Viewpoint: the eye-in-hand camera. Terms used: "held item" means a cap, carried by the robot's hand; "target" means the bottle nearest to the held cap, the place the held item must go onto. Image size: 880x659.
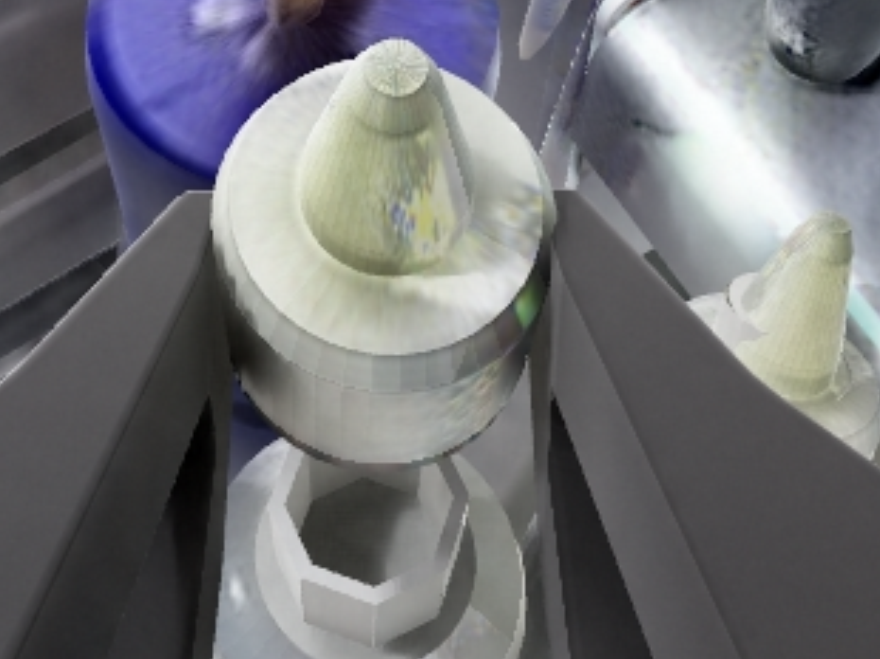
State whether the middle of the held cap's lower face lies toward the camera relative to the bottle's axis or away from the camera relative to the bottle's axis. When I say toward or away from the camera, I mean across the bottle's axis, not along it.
away
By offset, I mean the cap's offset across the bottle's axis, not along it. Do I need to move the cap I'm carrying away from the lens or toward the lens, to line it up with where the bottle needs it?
I need to move it toward the lens.
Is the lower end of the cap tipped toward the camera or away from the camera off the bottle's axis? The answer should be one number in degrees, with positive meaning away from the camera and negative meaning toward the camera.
1
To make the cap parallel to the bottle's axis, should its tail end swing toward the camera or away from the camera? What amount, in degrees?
away, 1°
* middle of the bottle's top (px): (368, 501)
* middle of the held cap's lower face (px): (374, 323)
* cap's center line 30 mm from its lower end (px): (379, 137)
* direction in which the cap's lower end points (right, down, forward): [0.02, 0.50, 0.86]
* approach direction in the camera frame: [0.01, 0.52, 0.86]
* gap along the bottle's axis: 33.2 mm
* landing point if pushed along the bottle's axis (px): (369, 460)
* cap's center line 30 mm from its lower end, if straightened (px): (380, 130)
